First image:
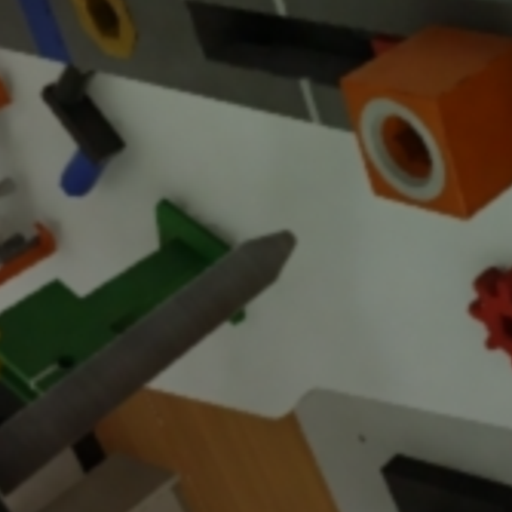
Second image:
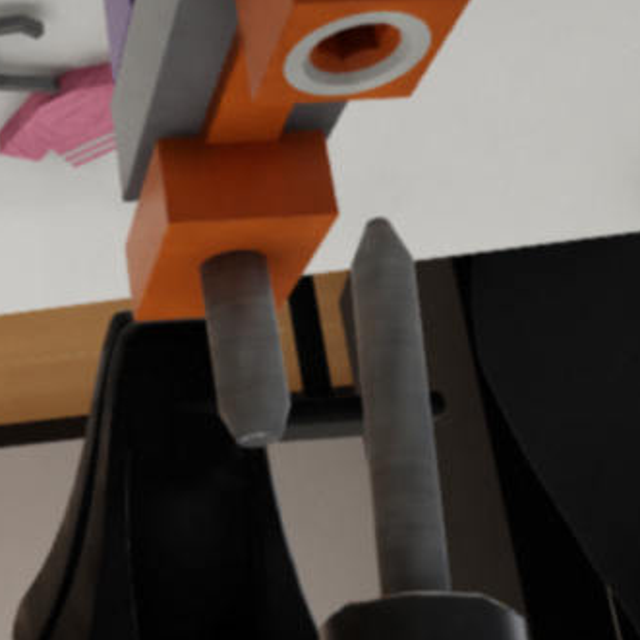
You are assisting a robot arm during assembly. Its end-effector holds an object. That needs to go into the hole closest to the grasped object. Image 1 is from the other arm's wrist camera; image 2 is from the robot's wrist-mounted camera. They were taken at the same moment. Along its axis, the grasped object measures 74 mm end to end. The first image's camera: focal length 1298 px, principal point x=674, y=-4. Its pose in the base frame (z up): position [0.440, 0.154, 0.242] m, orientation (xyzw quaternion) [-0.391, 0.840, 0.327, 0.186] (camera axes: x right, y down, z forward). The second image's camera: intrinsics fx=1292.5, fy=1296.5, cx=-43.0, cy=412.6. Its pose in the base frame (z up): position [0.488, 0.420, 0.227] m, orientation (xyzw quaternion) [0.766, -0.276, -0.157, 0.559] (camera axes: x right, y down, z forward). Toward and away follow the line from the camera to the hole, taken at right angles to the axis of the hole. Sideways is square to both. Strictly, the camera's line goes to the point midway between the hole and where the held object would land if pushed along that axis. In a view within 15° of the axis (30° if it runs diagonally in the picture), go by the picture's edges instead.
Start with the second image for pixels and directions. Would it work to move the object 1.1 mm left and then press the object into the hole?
Not yet. That move goes the wrong way. Tilt the object's tail end 4° right and 5° away from the camera, pivoting on its leading end. Shift the object 1.1 mm right. Then slide it straight in.
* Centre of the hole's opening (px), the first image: x=401, y=150
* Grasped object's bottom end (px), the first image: x=292, y=235
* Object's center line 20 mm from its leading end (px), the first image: x=149, y=347
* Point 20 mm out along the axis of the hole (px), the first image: x=280, y=233
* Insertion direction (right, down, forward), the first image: [0.57, -0.40, 0.72]
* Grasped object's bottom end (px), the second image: x=377, y=220
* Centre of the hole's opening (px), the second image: x=356, y=55
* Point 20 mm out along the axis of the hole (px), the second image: x=390, y=226
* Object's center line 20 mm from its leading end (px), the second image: x=396, y=404
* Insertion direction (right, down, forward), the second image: [-0.07, -0.94, 0.32]
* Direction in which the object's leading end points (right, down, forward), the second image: [0.03, -0.93, 0.38]
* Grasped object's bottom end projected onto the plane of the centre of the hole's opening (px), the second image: x=346, y=59
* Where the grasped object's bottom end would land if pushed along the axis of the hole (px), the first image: x=406, y=157
